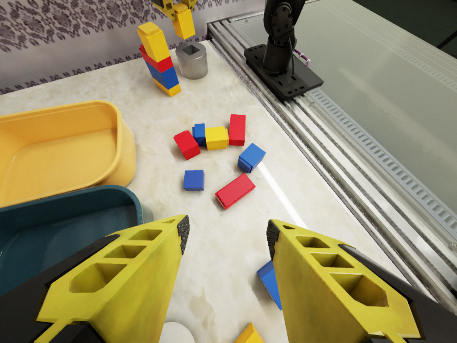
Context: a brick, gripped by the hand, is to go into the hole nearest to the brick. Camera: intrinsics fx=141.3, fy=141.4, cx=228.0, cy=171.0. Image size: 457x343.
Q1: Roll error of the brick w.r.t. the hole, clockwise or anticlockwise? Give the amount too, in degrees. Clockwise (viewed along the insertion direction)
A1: Hard to tell from this view: probably between 27° clockwise and 3° anticlockwise. A closer look or another angle would help.
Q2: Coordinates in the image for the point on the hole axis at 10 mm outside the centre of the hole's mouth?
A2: (189, 45)
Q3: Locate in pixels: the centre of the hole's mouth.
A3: (190, 50)
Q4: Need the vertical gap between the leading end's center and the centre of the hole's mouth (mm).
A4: 25
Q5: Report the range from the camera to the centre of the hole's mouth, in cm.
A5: 45.6 cm
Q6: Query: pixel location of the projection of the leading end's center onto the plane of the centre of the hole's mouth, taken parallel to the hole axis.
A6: (188, 47)
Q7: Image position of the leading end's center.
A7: (185, 34)
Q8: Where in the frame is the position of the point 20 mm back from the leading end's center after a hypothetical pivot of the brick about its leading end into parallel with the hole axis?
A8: (183, 22)
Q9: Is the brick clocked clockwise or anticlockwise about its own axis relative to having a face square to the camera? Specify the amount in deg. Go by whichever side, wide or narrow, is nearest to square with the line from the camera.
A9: Unclear from this view: probably between 22° anticlockwise and 52° anticlockwise. A closer look or another angle would help.
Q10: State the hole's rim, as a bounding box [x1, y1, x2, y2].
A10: [181, 44, 200, 55]
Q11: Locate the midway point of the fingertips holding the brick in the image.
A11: (181, 18)
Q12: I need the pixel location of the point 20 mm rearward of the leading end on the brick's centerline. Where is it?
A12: (182, 22)
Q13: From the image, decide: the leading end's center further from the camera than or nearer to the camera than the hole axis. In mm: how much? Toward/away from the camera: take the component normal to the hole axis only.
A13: Can't tell exactly from this view: probably between 3 mm further and 20 mm further. A closer look or another angle would help.
